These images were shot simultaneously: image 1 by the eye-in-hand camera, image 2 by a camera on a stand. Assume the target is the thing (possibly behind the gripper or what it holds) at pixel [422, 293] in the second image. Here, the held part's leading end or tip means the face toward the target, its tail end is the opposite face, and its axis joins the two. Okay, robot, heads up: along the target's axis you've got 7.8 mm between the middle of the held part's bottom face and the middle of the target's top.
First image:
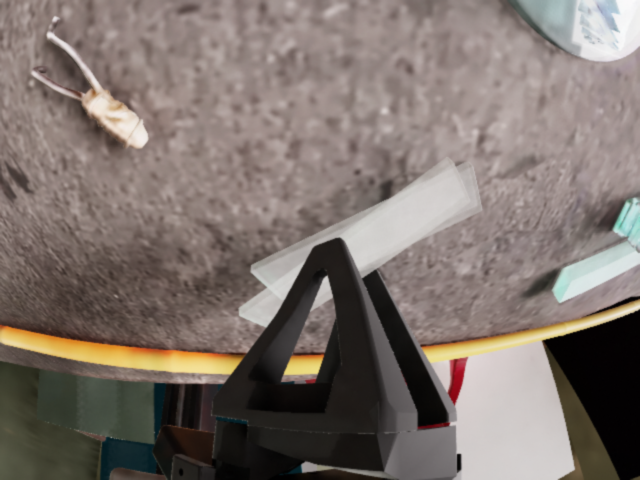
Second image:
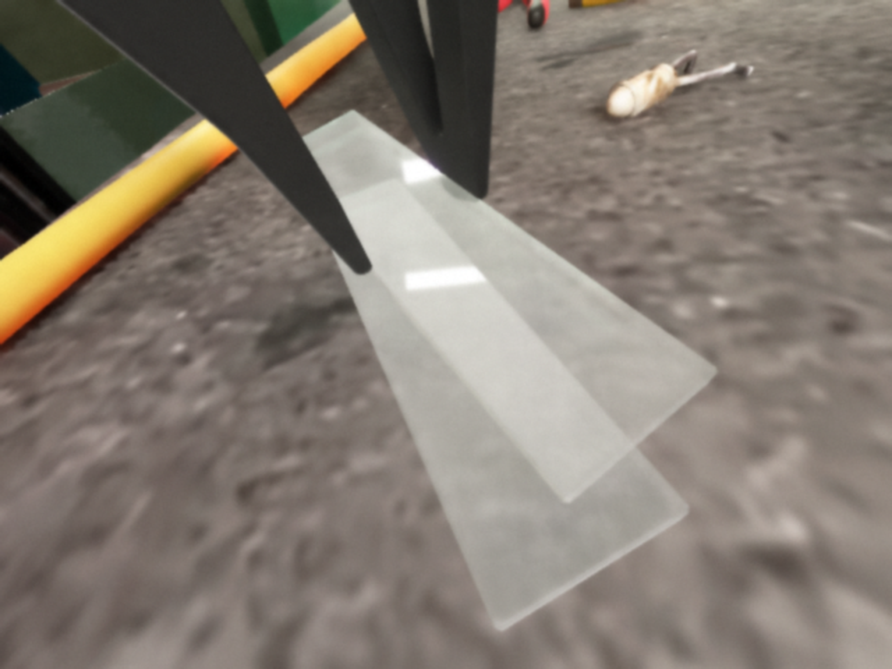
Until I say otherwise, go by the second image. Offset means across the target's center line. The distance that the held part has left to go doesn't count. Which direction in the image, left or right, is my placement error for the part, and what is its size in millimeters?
Right, 2.9 mm
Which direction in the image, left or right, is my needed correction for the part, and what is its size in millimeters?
Left, 2.9 mm
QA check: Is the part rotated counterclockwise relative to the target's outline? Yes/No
Yes
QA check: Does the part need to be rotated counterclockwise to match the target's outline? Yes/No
No
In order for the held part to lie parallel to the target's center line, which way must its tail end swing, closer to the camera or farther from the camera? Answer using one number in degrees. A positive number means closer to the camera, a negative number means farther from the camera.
-8
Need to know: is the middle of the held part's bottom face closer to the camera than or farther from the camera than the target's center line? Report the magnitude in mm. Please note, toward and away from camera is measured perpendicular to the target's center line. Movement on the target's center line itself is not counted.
9.9 mm farther
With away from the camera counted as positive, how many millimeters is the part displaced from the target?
9.9 mm
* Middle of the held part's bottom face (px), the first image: (349, 254)
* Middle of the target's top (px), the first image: (368, 241)
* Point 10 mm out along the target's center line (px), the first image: (372, 256)
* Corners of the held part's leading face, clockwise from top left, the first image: (237, 308), (447, 155), (465, 196), (276, 325)
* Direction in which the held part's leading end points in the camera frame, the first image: [-0.24, -0.67, 0.70]
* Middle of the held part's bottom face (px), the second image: (420, 237)
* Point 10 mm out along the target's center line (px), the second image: (412, 257)
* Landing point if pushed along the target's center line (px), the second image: (427, 264)
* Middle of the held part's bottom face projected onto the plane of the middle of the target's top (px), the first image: (346, 243)
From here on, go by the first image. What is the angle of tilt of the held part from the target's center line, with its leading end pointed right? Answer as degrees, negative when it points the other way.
-8
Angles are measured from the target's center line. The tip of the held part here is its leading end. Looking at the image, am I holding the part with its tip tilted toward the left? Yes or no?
Yes
